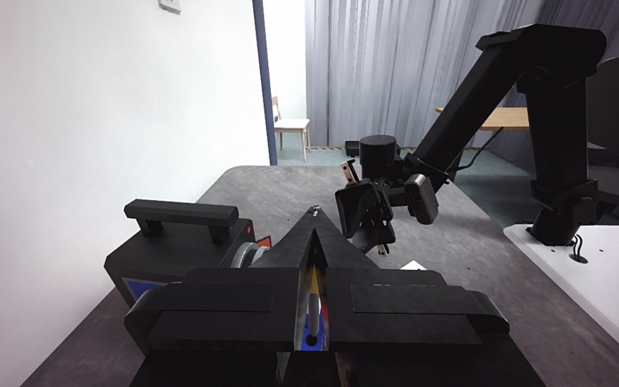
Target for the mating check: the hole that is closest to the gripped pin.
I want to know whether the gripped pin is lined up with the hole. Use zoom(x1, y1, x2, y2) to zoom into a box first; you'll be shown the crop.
zoom(260, 280, 360, 380)
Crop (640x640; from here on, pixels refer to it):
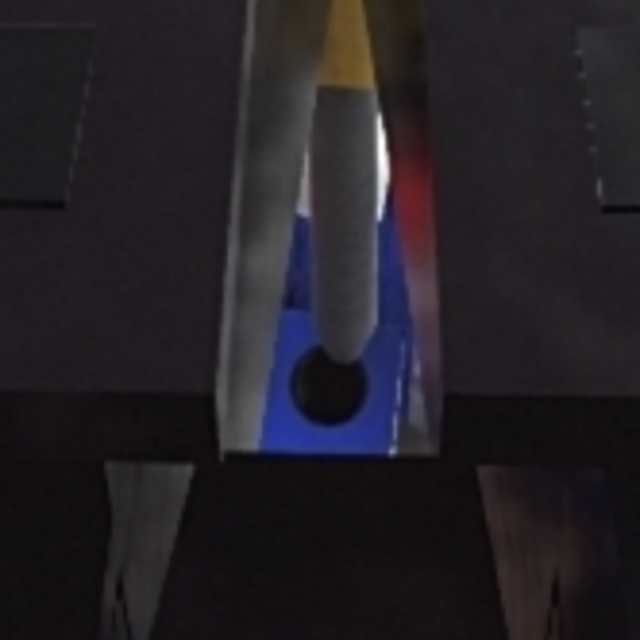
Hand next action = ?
Shift the gripped pin 2 mm left and 4 mm away from the camera. Then slide it straight in.
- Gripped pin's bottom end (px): (344, 344)
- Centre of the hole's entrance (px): (328, 384)
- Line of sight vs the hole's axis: 28°
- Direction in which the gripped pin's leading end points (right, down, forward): [0.01, 0.88, 0.48]
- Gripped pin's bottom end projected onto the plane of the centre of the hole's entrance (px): (345, 418)
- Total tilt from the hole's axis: 0°
